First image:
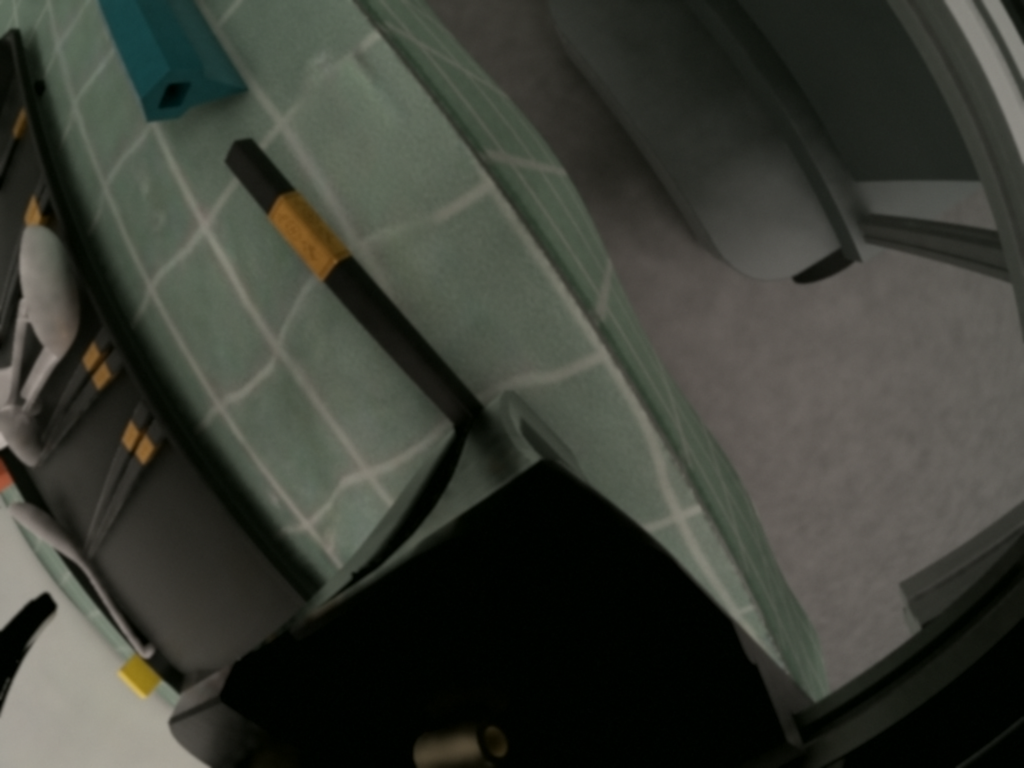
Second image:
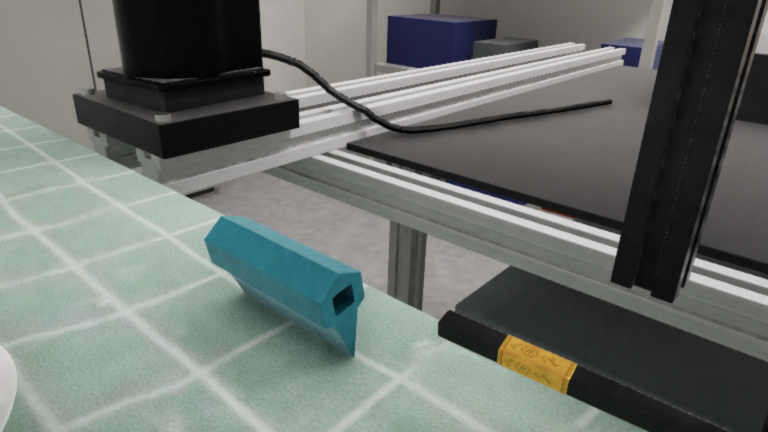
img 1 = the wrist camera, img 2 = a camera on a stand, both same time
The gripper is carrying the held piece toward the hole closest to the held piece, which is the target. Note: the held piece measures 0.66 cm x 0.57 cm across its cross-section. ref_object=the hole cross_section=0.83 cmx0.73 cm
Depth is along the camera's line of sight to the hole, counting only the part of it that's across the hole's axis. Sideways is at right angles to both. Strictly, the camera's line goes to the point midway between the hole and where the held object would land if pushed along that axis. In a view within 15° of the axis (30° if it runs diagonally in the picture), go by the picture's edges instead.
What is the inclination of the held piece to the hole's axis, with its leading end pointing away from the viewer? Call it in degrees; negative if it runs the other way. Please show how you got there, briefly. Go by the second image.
Leading end at (442, 322)
50 mm back along its center line: (632, 406)
If it were straight, that would be at (627, 412)
The difference has a component of 3.8 px away from the viewer
At about 0.72 px/mm, that's 3.8 / 0.72 = 5.3 mm
Its back end leans asin(5.3 / 50) = 6° that way, so its leading end points toward the viewer
Answer: -6
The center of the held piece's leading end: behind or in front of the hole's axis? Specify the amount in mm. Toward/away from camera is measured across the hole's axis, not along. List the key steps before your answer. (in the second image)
The second image: leading end at (442, 322), hole at (343, 300)
The first image: leading end at (236, 148), hole at (174, 95)
Let g be the gap along the axis, d the offset away from the second image's camera, and s the offset downward in the second image
s ≈ -7.0 mm
In the second image it looks 26.7 mm out along the axis: 0.81 g + 0.59 d + 0.02 s = 26.7
In the first image it looks 6.0 mm across the axis (right is positive): 1.0 d - 0.04 s = 6.0
Solving: g = 29.0 mm, d = 5.7 mm
Answer: behind, 5.7 mm
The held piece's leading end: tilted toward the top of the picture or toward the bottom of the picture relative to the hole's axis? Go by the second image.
down
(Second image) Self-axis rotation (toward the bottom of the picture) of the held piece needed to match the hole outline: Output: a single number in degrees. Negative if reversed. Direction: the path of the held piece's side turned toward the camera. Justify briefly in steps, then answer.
Across its leading end, its midline runs from (436, 329) to (448, 315)
Matched to the hole, that would run from (436, 329) to (448, 314)
So it's rolled about 1° toward the top of the picture
Answer: 1
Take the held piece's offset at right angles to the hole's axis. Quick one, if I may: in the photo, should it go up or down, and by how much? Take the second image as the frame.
Down, 7.0 mm
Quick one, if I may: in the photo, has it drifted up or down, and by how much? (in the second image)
Up, 7.0 mm
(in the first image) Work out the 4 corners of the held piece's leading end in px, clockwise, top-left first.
(232, 138), (252, 135), (240, 157), (221, 161)
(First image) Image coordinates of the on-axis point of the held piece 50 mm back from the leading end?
(383, 321)
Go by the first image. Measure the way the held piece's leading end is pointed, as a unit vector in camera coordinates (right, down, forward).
[-0.65, -0.74, -0.18]
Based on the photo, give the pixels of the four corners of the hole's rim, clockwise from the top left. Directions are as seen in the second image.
(332, 298), (351, 282), (354, 301), (335, 317)
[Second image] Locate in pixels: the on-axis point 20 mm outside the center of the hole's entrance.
(395, 327)
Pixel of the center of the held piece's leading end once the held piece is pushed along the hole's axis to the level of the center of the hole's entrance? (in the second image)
(364, 283)
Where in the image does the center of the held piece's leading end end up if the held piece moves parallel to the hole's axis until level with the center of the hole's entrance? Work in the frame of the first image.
(189, 66)
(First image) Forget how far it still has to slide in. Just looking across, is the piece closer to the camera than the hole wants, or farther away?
closer
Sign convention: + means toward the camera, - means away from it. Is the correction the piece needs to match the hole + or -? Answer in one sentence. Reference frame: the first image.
The correction is -.
